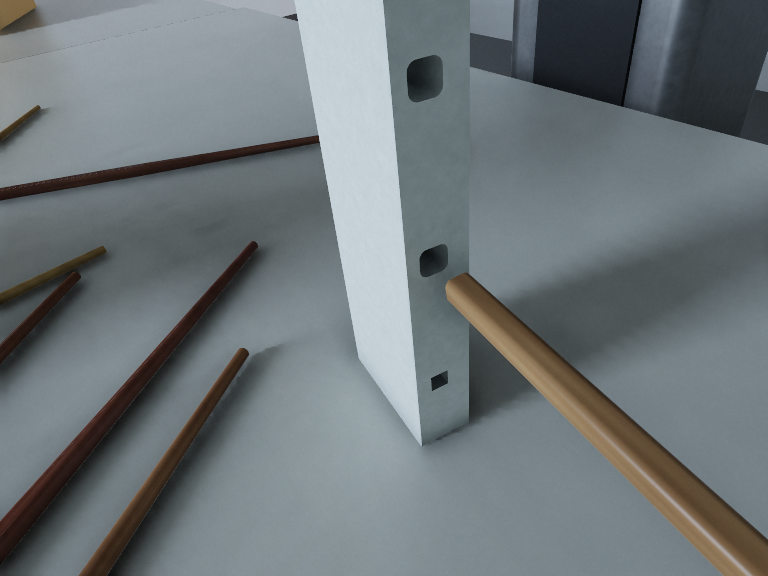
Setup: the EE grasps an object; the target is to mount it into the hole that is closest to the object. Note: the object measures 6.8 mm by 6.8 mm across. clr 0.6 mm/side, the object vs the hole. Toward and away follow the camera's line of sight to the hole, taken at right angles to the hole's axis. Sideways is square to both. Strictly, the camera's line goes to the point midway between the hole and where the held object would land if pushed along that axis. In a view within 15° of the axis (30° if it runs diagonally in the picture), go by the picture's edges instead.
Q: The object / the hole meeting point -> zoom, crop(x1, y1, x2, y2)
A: crop(390, 220, 530, 360)
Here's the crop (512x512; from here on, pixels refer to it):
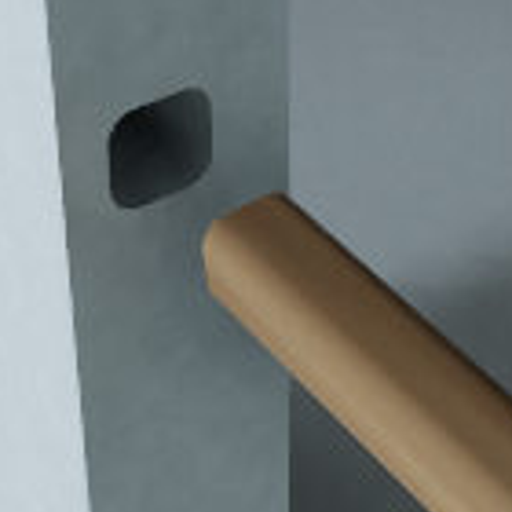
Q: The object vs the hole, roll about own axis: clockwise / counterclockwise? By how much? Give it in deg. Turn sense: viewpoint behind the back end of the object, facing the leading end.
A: Counterclockwise, 6 degrees
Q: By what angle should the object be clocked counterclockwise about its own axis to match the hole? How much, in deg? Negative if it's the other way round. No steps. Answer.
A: -6
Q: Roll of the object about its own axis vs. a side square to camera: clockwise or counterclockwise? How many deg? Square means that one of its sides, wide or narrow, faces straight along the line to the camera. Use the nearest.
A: Clockwise, 28 degrees
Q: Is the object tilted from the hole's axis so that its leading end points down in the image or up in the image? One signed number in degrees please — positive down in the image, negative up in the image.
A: -1
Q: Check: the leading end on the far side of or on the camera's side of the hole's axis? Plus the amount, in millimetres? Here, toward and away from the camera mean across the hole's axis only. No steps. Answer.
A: Far side, 3.9 mm
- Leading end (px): (243, 239)
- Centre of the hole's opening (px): (160, 149)
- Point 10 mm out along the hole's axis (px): (247, 227)
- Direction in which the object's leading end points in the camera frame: [-0.45, -0.52, 0.72]
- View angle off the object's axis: 49 degrees
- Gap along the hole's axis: 7.1 mm
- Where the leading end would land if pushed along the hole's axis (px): (183, 184)
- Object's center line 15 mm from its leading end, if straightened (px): (387, 369)
